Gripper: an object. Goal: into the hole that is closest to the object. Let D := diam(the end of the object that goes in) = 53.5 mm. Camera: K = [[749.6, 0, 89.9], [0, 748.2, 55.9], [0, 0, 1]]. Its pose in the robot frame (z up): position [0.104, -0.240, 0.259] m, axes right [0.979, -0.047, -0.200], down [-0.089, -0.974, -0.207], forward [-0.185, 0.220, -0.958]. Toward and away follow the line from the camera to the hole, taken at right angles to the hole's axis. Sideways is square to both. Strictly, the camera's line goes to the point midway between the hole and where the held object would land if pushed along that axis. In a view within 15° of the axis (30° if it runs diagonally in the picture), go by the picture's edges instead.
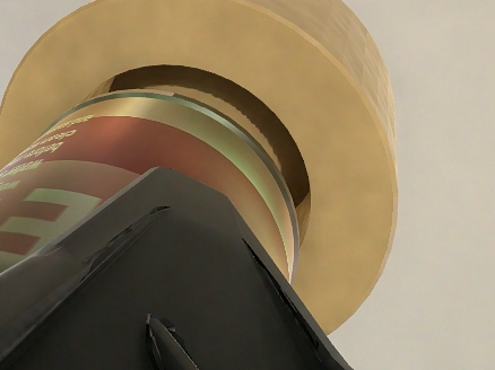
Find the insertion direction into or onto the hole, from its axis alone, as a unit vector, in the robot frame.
[0.21, 0.44, -0.87]

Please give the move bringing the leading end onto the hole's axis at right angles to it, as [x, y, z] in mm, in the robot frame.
[-1.0, -2.0, -1.3]

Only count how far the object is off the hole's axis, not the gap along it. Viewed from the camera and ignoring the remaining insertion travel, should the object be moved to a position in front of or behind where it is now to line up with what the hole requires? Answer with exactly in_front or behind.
behind

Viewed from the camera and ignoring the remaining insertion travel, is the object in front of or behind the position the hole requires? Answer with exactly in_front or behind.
in_front

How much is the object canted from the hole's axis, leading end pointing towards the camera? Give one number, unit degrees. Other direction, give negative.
-3.9

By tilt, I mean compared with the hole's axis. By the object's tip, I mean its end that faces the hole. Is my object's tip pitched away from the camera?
Yes.

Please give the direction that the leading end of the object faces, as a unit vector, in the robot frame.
[0.16, 0.40, -0.90]

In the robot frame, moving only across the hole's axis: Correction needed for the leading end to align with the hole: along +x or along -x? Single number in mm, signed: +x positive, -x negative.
-1.0
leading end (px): (151, 226)
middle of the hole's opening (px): (176, 189)
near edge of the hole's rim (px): (238, 84)
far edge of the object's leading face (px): (90, 328)
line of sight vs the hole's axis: 29.7°
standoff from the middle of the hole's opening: 21.5 mm
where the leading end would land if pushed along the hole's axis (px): (179, 178)
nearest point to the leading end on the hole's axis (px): (147, 237)
